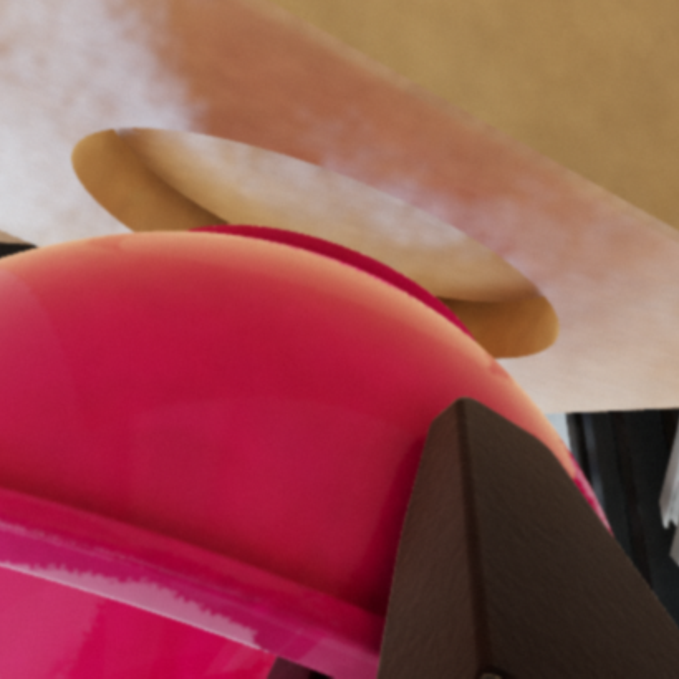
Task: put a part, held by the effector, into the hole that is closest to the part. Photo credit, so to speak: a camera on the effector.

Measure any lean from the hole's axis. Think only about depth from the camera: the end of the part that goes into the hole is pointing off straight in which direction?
Away from the camera
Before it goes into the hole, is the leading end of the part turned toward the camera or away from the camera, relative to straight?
away
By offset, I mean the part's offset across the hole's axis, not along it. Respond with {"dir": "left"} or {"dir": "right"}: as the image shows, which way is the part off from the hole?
{"dir": "right"}
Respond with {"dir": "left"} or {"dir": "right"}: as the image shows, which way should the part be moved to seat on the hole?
{"dir": "left"}
